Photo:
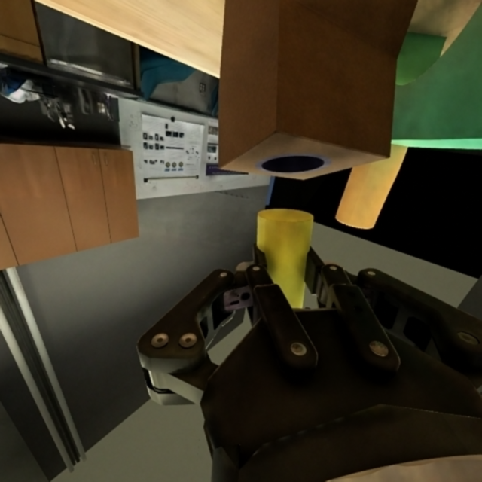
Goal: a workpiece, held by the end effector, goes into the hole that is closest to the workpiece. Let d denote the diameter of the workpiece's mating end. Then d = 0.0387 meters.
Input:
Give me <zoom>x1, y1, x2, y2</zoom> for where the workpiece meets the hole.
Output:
<zoom>180, 100, 390, 310</zoom>
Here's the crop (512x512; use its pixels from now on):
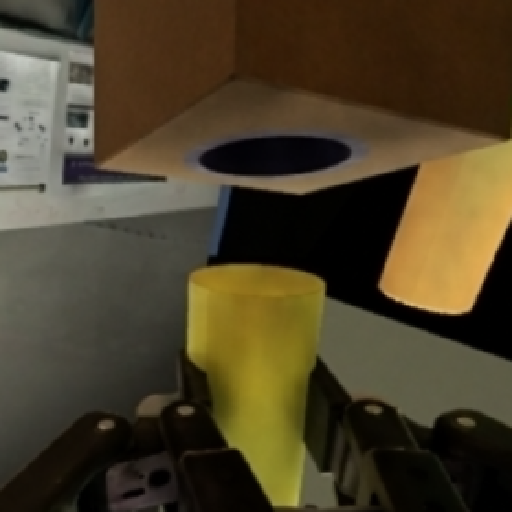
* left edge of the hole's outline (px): (197, 162)
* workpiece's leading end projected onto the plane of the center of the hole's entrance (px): (258, 160)
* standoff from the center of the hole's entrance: 32.7 mm
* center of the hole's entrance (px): (272, 159)
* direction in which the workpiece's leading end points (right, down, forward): [0.01, -0.94, -0.35]

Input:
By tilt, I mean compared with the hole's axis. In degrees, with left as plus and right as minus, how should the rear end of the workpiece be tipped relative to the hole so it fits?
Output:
-3°

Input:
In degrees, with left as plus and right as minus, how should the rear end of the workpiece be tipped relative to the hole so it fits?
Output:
-3°
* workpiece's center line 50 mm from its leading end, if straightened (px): (250, 450)
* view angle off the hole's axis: 76 degrees

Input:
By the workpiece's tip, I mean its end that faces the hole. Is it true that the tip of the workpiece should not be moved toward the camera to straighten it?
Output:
Yes

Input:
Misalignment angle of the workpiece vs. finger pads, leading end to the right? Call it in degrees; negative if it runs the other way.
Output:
1
